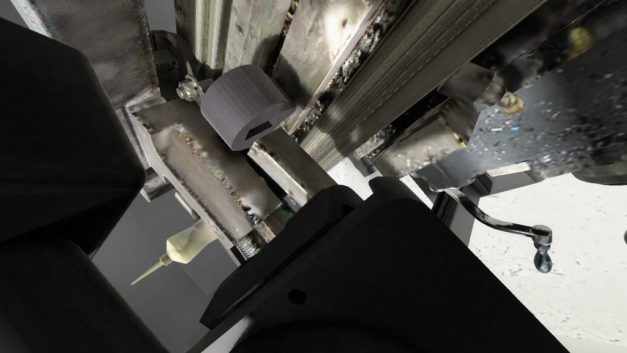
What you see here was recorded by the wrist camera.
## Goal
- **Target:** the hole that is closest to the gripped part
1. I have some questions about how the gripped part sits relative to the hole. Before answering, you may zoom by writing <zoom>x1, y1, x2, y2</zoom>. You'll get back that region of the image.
<zoom>180, 80, 340, 240</zoom>
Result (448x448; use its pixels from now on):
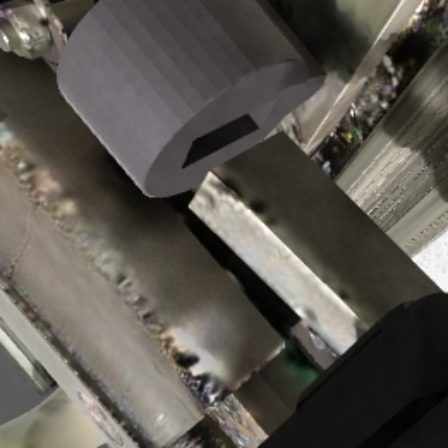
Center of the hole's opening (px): [230, 133]
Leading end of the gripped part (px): [237, 166]
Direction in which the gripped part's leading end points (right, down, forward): [-0.71, -0.70, -0.04]
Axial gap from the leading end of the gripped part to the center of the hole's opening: 15.2 mm
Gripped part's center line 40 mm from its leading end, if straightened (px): [335, 285]
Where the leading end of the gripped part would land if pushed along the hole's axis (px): [199, 120]
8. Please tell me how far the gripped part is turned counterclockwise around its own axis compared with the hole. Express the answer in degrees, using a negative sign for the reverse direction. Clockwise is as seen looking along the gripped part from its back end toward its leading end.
-13
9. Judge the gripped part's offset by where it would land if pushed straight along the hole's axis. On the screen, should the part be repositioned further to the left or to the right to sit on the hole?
It should be repositioned further to the right.
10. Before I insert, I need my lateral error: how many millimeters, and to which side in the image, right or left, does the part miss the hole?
4.3 mm, left
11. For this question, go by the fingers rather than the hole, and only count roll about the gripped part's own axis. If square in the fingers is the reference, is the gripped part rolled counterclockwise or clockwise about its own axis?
Counterclockwise
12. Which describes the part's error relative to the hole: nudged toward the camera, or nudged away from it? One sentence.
It's nudged toward the camera.
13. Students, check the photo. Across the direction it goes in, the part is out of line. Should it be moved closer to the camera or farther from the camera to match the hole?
Farther
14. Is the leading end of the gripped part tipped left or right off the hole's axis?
Left
